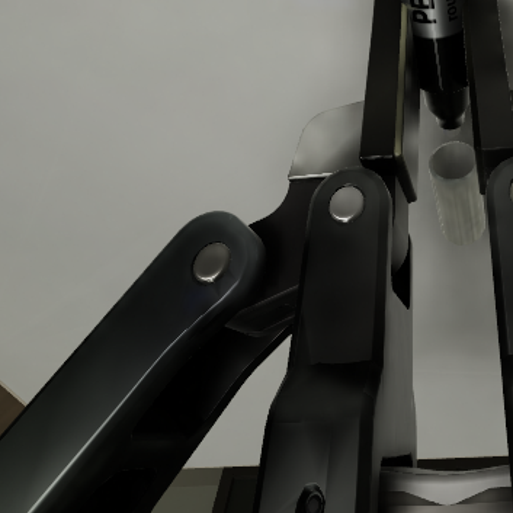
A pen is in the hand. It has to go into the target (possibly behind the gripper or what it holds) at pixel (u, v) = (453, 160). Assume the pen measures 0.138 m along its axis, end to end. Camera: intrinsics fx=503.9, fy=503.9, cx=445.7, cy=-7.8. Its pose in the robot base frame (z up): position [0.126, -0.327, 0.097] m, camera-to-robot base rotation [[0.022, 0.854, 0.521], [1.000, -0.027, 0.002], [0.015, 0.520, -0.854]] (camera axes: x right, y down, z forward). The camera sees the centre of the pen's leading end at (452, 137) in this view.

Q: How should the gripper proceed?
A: It's lined up and straight, so push it straight in.
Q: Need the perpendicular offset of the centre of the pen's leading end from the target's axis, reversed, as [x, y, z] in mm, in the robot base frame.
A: [0.1, -0.7, -0.3]
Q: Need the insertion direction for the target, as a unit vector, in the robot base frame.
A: [1.00, 0.09, 0.00]
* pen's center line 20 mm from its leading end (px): (445, 76)
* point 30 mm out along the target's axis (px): (440, 72)
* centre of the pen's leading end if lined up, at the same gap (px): (449, 136)
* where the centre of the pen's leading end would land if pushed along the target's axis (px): (456, 161)
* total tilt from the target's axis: 1°
